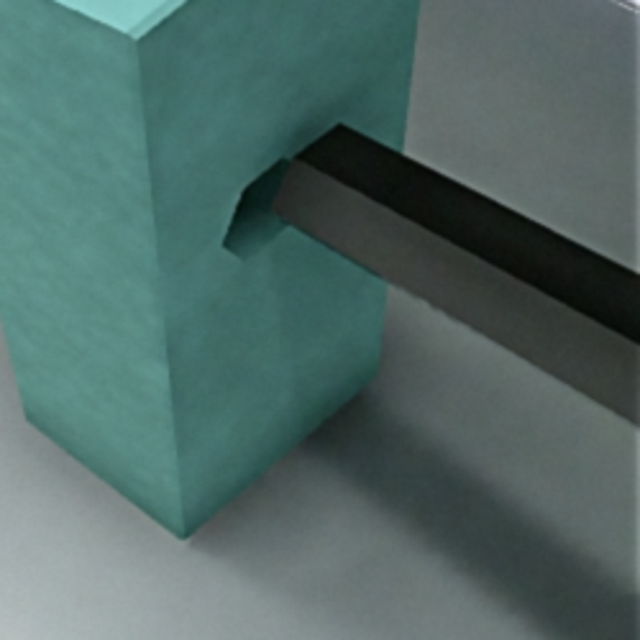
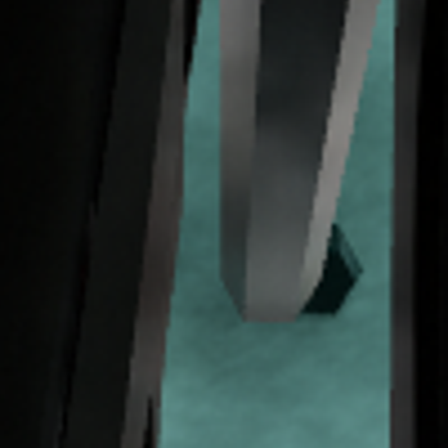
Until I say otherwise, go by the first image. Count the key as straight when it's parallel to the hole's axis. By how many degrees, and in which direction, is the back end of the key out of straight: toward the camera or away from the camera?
2°, toward the camera

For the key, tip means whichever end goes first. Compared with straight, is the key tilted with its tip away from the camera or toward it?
It's tilted with its tip away from the camera.

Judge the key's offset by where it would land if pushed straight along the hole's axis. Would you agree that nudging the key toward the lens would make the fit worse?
No

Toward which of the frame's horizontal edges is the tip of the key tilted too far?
Toward the top edge

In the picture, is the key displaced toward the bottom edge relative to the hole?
No

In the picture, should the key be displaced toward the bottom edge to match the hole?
Yes
